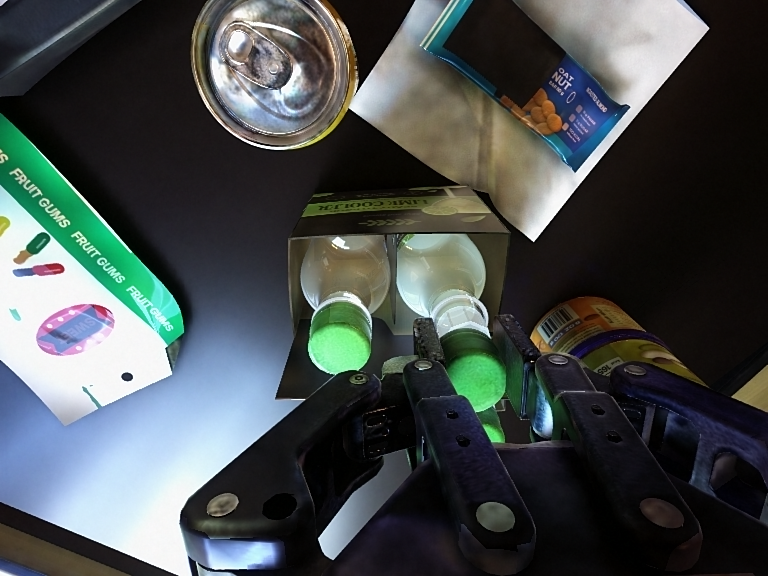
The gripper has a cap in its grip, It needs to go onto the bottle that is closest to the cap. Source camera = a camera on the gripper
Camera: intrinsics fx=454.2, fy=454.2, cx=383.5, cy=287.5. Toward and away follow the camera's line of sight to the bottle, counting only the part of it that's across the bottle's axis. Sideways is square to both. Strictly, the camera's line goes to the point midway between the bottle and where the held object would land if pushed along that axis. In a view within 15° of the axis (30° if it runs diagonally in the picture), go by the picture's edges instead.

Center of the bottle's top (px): (466, 343)
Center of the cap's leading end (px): (463, 359)
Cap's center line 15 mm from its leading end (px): (471, 379)
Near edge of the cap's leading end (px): (452, 329)
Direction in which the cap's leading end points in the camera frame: [-0.01, -0.31, 0.95]
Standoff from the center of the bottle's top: 13 mm
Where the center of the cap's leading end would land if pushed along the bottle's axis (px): (457, 341)
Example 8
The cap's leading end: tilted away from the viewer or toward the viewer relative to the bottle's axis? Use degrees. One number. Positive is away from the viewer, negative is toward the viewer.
+7
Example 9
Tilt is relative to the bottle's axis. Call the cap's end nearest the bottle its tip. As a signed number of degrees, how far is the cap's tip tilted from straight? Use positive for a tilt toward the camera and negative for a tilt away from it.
-7°
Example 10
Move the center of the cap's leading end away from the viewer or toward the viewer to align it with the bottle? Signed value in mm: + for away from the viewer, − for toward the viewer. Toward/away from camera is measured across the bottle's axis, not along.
+3
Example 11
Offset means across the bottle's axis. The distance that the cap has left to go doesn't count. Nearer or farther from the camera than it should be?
nearer
